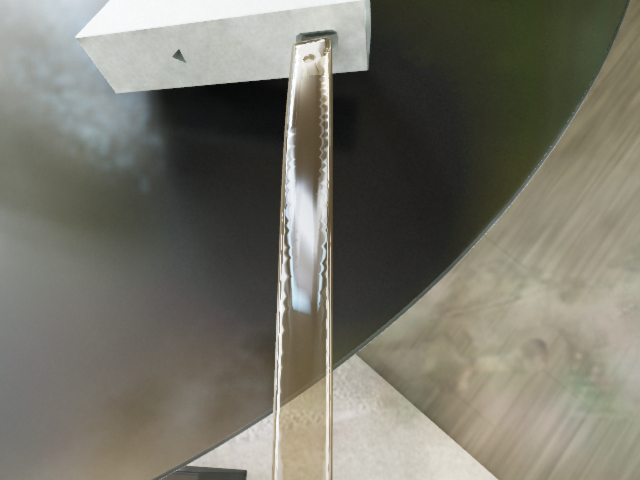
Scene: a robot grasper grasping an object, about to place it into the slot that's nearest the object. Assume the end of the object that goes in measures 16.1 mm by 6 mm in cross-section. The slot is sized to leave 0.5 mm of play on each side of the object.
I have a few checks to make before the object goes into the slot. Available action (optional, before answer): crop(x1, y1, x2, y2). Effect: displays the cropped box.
crop(250, 0, 380, 130)
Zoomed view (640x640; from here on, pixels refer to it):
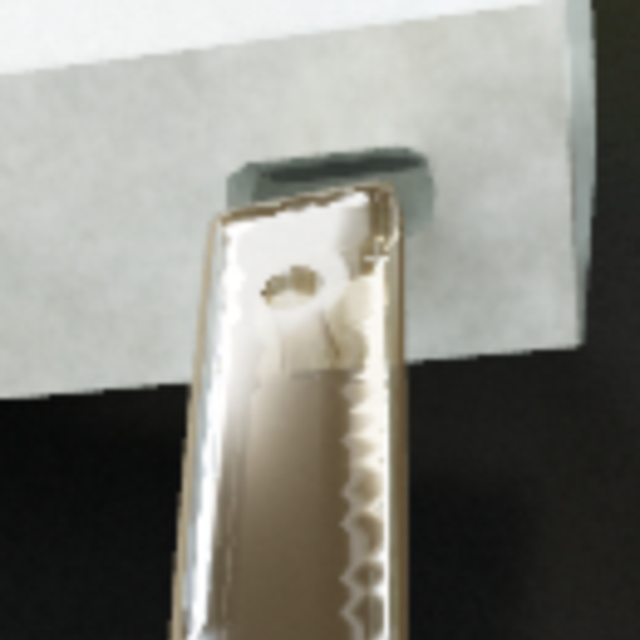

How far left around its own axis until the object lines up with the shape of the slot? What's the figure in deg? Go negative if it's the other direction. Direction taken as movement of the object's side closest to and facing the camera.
-2

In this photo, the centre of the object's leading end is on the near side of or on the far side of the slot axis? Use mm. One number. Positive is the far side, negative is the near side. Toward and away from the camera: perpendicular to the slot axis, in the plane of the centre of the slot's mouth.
1

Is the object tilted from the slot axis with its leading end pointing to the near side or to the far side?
near side

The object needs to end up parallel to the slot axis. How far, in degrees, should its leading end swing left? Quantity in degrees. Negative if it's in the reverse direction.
-7

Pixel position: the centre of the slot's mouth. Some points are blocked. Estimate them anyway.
[330, 200]

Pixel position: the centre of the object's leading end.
[305, 217]

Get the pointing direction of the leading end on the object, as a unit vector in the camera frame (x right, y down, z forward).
[0.01, -0.88, 0.47]

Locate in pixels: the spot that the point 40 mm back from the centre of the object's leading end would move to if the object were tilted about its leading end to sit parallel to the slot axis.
[230, 534]

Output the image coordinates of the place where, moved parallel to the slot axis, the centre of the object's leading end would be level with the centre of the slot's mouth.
[308, 205]
